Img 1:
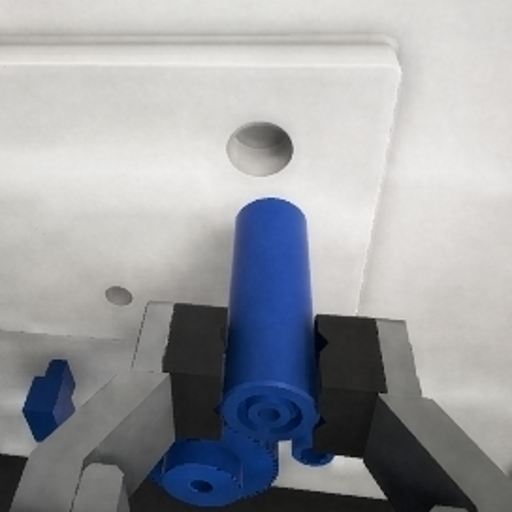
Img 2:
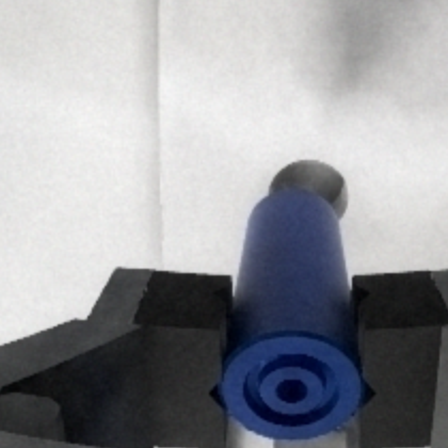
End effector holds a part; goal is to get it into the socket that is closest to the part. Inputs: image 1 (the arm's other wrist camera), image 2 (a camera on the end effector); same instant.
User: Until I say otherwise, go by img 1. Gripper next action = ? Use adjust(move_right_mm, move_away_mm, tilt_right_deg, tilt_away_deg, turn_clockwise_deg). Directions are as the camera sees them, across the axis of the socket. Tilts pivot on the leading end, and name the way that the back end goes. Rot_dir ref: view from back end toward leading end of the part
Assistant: adjust(-3.3, -2.7, 0, 1, 0)
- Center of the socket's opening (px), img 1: (259, 150)
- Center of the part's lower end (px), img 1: (270, 225)
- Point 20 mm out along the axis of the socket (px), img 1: (257, 197)
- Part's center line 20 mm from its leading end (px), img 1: (270, 287)
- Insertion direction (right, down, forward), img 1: [0.16, -0.61, 0.78]
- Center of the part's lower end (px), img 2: (293, 230)
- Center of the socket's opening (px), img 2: (308, 197)
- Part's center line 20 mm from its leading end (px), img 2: (292, 279)
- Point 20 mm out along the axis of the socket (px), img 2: (311, 231)
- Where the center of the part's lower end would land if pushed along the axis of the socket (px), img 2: (292, 185)
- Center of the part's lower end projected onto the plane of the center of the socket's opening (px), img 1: (271, 159)
